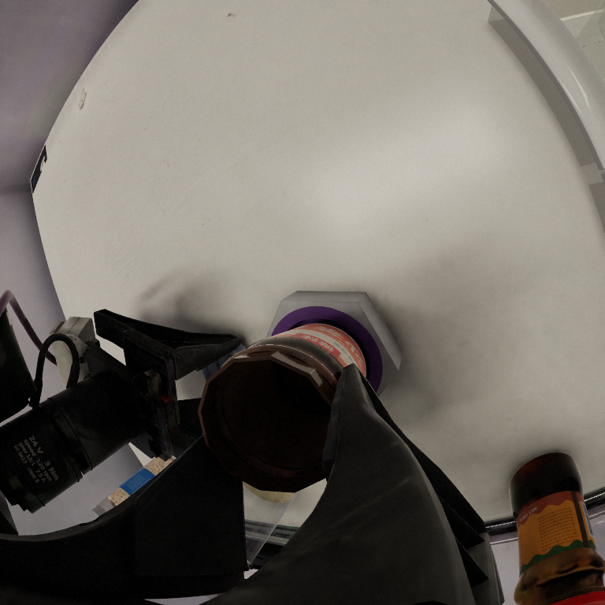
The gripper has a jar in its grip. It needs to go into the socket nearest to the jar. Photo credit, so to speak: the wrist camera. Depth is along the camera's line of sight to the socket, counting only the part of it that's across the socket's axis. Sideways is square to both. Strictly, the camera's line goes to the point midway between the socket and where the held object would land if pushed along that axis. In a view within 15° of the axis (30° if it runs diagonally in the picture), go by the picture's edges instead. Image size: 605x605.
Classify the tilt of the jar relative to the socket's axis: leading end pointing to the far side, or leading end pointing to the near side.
far side
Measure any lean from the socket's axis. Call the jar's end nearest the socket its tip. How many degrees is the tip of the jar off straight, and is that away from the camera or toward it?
18°, away from the camera
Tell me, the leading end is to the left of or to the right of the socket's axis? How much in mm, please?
0.5 mm right
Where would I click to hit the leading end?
[318, 369]
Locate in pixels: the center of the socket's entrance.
[322, 364]
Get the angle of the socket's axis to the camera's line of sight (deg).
35
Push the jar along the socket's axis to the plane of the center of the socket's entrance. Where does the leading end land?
[323, 364]
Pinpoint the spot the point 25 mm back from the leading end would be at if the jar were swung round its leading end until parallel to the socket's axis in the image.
[303, 389]
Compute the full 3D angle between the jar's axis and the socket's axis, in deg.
18
